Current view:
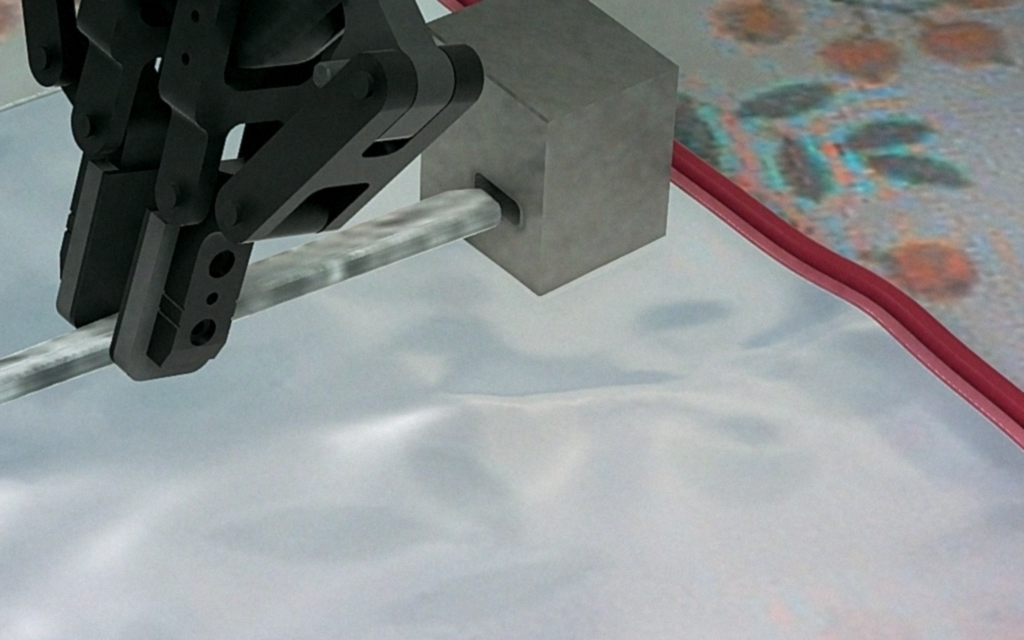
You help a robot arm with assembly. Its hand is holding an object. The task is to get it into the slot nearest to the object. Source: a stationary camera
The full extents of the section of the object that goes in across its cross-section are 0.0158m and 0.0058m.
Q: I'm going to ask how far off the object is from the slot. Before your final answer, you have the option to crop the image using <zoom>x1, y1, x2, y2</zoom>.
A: <zoom>280, 90, 560, 370</zoom>
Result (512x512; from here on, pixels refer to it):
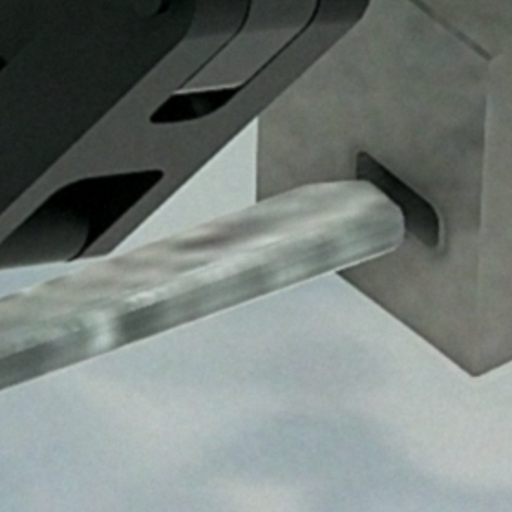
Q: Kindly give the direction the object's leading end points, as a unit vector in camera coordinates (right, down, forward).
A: [0.78, -0.31, 0.54]
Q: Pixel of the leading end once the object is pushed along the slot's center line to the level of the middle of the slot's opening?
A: (395, 198)
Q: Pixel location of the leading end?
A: (384, 202)
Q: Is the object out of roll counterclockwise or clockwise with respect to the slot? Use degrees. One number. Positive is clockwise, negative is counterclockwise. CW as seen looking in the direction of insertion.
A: -15
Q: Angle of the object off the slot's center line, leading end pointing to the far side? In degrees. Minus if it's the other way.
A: 3
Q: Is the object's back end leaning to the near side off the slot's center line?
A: Yes
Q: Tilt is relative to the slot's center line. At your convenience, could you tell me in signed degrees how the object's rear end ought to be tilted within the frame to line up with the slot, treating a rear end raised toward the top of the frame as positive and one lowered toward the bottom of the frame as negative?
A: -3°
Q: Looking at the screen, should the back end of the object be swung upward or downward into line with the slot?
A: downward
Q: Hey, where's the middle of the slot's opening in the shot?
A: (397, 199)
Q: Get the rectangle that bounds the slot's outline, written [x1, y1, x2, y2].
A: [355, 152, 439, 246]
